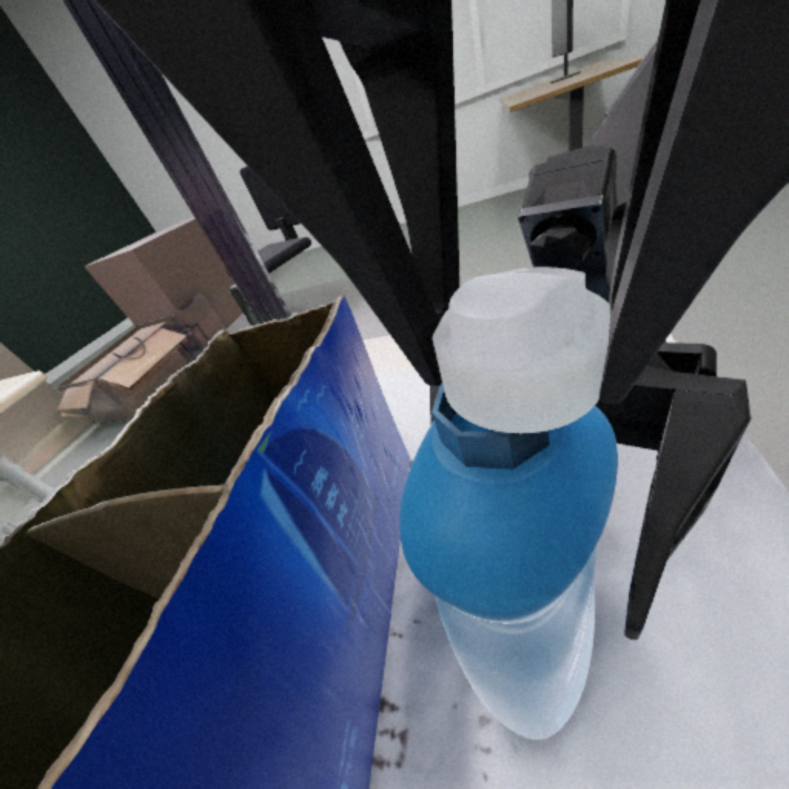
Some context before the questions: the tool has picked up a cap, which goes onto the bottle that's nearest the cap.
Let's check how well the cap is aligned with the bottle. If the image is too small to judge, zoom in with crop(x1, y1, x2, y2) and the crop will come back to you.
crop(370, 150, 720, 500)
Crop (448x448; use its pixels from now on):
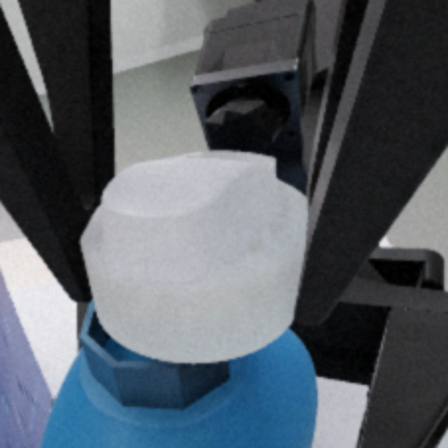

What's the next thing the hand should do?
Tilt the cap's back end 4° left, pivoting on its lower end. Shift the cap 0.007 m left. Then guide it straight on.
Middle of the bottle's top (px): (151, 315)
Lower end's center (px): (189, 292)
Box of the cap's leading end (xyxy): [95, 240, 298, 363]
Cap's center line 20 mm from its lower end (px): (187, 181)
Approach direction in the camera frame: [0.30, 0.74, 0.60]
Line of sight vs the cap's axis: 51°
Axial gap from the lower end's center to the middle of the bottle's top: 0.004 m
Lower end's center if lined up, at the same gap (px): (148, 297)
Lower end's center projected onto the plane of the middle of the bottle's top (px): (191, 311)
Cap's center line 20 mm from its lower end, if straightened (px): (177, 182)
